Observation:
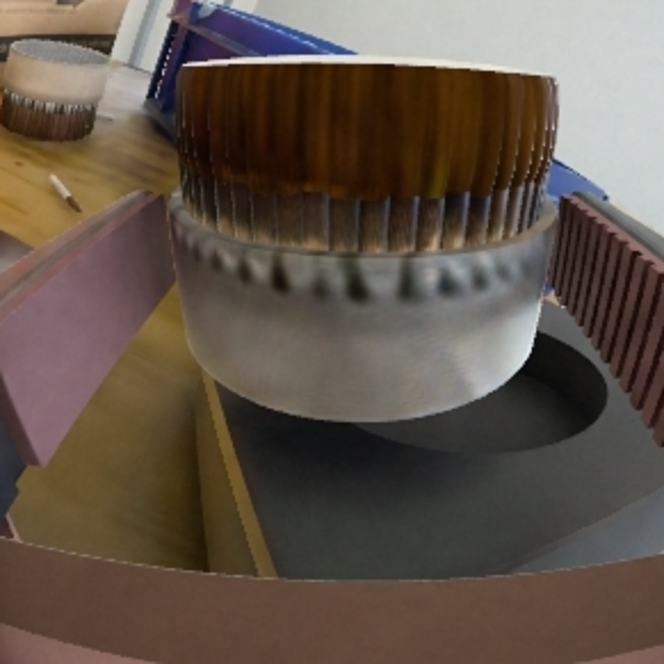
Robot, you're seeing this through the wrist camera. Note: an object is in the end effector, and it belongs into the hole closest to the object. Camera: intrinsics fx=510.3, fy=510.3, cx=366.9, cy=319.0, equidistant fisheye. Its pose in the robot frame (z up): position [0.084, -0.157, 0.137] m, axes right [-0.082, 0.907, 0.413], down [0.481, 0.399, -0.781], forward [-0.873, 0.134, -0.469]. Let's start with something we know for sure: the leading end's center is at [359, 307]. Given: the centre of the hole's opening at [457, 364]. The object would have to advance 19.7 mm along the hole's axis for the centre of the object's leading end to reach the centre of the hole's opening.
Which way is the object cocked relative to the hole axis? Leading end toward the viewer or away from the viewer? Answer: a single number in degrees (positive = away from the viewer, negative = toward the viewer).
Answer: 10

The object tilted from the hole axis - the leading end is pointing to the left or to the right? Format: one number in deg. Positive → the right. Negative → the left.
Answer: -1

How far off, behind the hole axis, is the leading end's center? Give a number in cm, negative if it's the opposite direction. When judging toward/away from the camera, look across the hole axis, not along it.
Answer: -1.49

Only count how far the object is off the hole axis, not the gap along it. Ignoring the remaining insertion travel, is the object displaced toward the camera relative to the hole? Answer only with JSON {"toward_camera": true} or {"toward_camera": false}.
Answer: {"toward_camera": true}

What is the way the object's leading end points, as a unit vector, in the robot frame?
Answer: [-0.02, 0.38, -0.92]

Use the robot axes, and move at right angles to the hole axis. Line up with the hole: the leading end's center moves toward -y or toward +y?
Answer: +y

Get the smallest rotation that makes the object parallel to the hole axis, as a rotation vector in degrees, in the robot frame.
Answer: [0, -9, -4]

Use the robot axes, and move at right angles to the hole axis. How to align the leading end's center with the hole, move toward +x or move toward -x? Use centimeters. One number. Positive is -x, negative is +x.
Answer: 1.39

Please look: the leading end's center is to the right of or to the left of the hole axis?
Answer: Left

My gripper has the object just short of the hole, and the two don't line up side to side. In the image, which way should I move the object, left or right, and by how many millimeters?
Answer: Right, 25.7 mm
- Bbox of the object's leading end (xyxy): [186, 243, 532, 424]
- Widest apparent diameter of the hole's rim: 306 px
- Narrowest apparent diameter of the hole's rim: 138 px
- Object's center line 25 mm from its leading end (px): [362, 206]
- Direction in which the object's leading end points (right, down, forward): [-0.03, 0.86, 0.51]
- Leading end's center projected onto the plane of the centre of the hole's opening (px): [357, 381]
